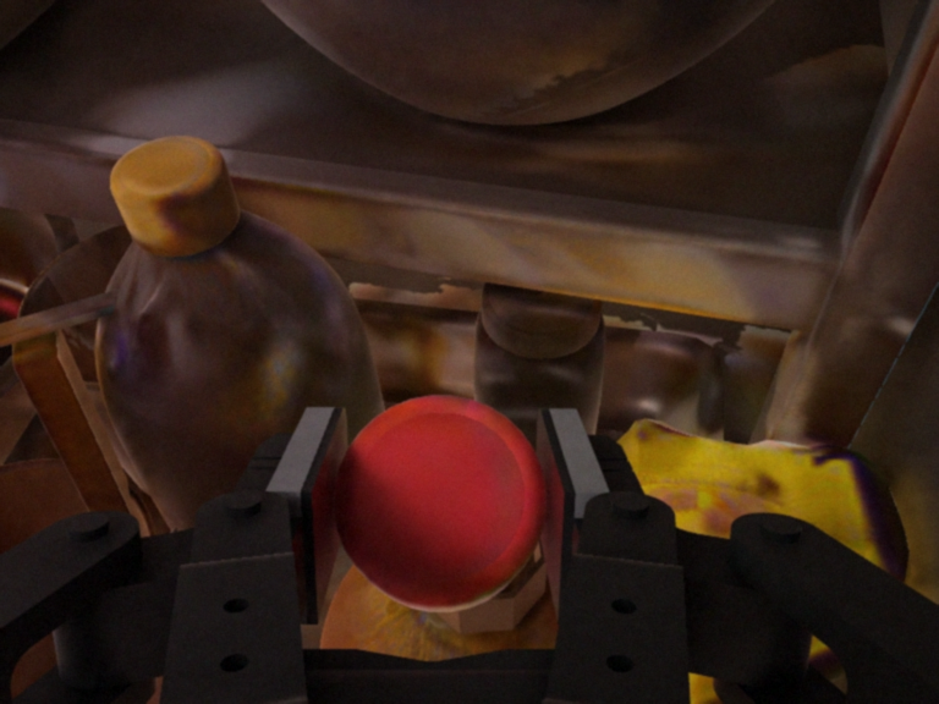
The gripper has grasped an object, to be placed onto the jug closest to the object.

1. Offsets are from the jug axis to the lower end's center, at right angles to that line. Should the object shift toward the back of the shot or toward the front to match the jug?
Toward the back
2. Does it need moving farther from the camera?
Yes.
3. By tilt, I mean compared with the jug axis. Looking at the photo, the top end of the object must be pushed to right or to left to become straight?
left
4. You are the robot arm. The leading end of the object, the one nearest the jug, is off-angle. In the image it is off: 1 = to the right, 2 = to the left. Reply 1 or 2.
2
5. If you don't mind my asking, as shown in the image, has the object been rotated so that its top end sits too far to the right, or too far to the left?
Its top end sits 2° too far to the right.
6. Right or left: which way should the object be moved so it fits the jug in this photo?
right
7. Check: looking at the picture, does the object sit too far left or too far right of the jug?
Too far left
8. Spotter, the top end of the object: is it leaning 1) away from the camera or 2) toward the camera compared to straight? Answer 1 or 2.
2
